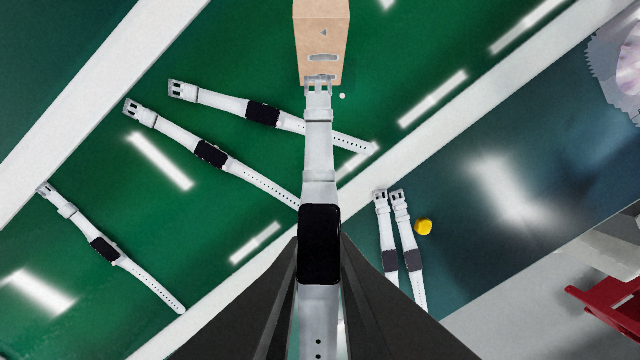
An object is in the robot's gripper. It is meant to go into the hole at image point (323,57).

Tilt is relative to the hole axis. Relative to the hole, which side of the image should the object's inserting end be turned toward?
Left

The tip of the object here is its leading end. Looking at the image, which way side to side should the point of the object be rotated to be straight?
Left

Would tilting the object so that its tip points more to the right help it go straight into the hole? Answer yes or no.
no

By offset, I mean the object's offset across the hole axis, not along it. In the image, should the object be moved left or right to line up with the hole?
Right

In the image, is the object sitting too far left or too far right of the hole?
Left

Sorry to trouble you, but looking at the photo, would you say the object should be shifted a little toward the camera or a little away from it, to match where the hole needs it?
away

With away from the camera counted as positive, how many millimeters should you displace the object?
10.9 mm
